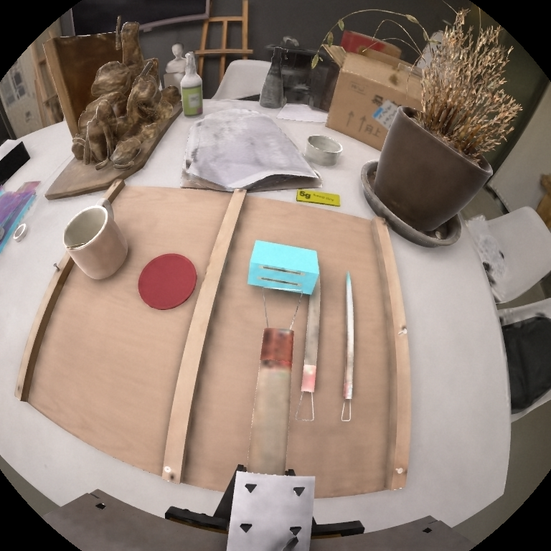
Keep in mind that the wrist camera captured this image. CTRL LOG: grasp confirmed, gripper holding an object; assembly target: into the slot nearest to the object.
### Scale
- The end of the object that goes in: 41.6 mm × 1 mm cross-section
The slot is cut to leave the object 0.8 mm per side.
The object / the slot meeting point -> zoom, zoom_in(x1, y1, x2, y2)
zoom_in(150, 220, 390, 460)
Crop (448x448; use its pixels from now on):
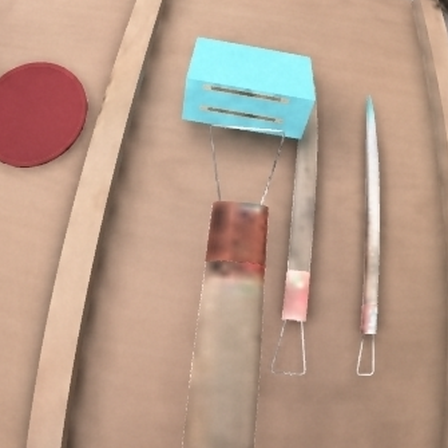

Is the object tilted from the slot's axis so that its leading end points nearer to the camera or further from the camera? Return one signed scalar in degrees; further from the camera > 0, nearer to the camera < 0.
-9.0

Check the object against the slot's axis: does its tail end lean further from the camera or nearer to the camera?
Further

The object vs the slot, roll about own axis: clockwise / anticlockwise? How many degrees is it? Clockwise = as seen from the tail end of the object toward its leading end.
Anticlockwise, 6.8 degrees

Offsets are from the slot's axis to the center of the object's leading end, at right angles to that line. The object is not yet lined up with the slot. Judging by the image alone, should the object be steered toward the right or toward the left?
Toward the left

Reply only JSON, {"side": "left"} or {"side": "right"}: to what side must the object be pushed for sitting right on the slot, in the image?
{"side": "left"}

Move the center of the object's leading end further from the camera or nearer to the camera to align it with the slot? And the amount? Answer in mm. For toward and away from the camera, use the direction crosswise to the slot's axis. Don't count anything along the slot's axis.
Further, 0.4 mm

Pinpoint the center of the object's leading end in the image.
(247, 127)

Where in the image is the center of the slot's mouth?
(246, 93)

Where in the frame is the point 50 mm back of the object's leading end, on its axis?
(240, 208)

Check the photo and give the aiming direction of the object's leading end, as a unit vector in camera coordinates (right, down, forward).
[0.09, -0.75, 0.66]

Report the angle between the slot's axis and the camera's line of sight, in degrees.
38.4 degrees

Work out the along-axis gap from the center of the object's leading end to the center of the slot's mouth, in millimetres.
30.1 mm

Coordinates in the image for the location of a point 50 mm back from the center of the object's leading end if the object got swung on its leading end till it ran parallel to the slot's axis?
(242, 200)
